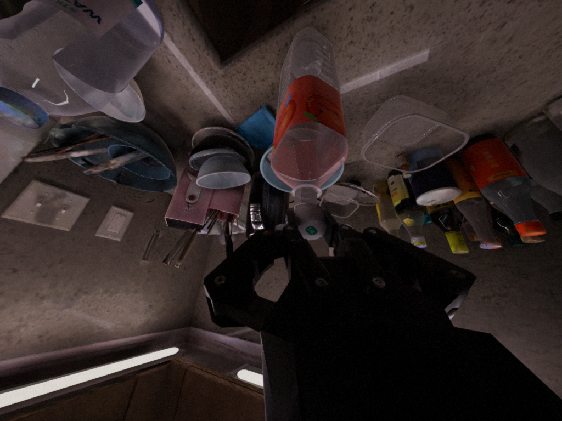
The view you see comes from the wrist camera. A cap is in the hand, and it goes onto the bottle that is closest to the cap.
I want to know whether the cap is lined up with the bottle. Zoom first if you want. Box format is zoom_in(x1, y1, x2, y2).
zoom_in(260, 160, 360, 260)
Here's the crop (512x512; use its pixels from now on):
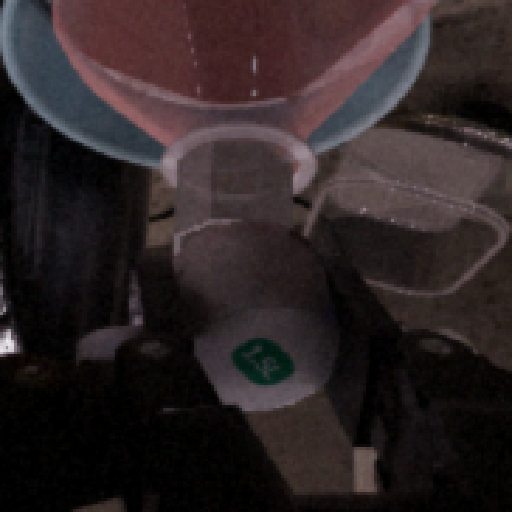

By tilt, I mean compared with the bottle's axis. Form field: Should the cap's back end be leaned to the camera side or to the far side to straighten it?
The back end should be leaned 23° to the far side.

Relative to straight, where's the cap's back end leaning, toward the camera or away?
It's leaning toward the camera.
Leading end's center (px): (243, 280)
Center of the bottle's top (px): (231, 248)
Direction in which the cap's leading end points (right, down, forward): [-0.04, -0.65, 0.75]
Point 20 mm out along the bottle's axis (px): (231, 339)
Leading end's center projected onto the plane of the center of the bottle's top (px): (243, 247)
